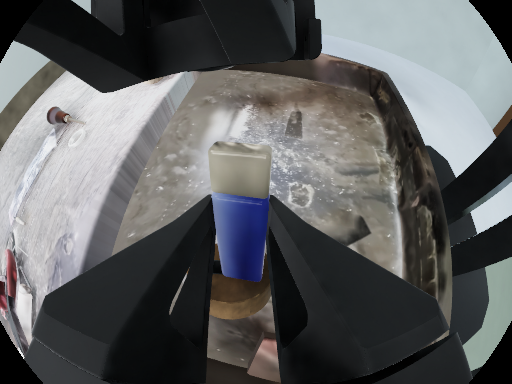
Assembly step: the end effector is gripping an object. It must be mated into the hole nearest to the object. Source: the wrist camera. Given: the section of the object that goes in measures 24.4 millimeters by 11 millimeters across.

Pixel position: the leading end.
(242, 273)
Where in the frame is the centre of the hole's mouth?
(230, 267)
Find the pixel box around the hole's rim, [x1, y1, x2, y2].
[210, 260, 249, 274]
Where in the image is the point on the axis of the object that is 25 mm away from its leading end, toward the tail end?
(242, 247)
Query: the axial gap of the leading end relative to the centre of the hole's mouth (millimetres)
1
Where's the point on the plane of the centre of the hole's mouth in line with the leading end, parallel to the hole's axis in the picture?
(242, 274)
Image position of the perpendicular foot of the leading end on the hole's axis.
(230, 266)
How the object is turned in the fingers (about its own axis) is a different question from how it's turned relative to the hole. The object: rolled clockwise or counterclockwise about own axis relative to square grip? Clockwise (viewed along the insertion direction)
clockwise
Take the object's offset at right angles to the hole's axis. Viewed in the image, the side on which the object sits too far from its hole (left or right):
Right
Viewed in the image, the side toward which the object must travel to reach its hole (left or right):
Left
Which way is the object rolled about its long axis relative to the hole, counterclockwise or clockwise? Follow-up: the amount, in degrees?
11° clockwise
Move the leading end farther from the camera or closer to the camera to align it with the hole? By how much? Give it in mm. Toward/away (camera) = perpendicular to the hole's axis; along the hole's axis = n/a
7 mm farther
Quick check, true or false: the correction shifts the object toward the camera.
False
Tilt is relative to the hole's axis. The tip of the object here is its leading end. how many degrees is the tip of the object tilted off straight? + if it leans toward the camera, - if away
-10°
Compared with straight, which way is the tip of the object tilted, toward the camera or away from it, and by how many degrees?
Away from the camera, 10°
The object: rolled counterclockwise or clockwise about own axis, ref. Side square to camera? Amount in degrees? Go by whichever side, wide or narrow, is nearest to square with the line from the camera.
12° clockwise
